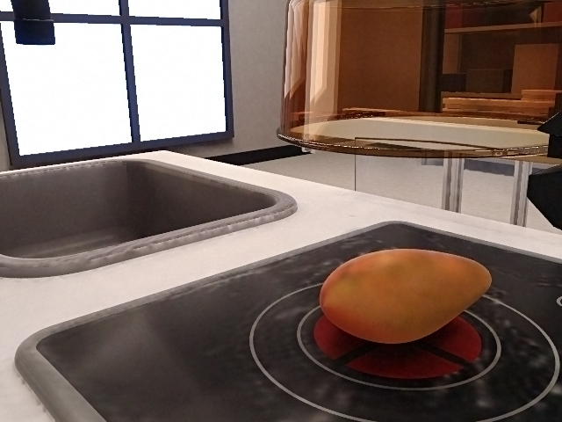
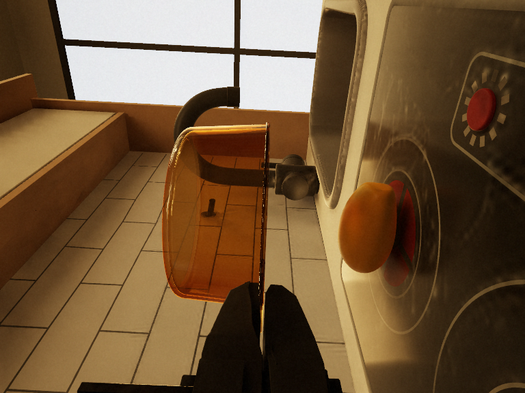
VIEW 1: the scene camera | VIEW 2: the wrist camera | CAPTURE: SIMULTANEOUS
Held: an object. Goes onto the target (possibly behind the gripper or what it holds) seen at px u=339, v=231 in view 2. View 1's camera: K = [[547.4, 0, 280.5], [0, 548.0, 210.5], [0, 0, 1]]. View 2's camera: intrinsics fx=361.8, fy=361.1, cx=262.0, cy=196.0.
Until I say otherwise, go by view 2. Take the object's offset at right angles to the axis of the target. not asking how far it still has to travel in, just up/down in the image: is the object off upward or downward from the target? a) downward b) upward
b

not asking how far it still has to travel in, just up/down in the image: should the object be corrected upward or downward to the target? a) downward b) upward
a

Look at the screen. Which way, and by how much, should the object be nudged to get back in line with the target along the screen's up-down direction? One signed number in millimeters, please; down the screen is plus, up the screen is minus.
+5.7 mm

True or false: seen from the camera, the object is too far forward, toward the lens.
True
